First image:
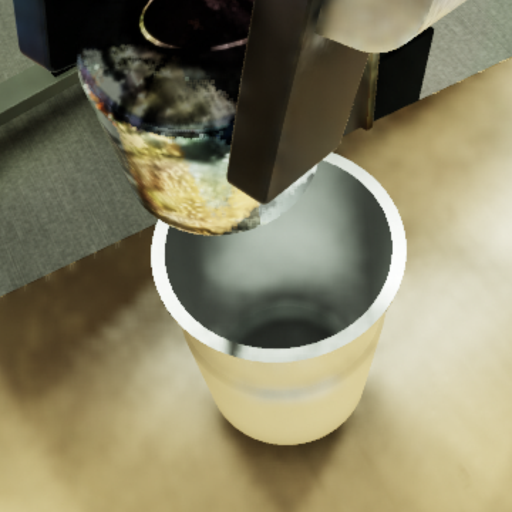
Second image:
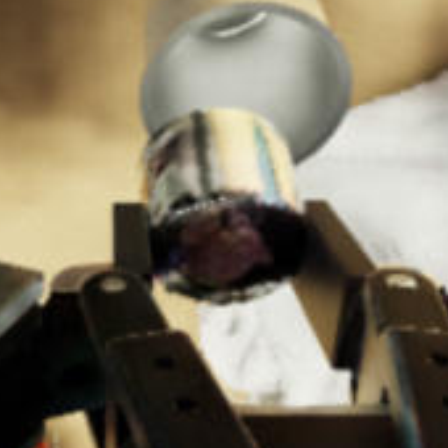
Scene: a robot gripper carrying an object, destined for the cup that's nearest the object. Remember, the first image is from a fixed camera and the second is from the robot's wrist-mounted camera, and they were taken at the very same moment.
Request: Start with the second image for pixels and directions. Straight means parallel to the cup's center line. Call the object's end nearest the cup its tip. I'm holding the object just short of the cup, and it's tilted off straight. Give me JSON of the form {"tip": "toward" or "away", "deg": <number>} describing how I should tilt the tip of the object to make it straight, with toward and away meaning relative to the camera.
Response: {"tip": "away", "deg": 3}
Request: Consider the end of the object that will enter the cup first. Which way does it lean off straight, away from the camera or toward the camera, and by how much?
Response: Toward the camera, 3°
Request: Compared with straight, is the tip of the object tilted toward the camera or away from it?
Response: The tip is tilted 3° toward the camera.
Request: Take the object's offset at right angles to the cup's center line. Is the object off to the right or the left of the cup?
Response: It's off to the left.
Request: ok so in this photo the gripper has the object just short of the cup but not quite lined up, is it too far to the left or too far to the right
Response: too far to the left
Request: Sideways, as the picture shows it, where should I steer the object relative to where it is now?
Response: Further right
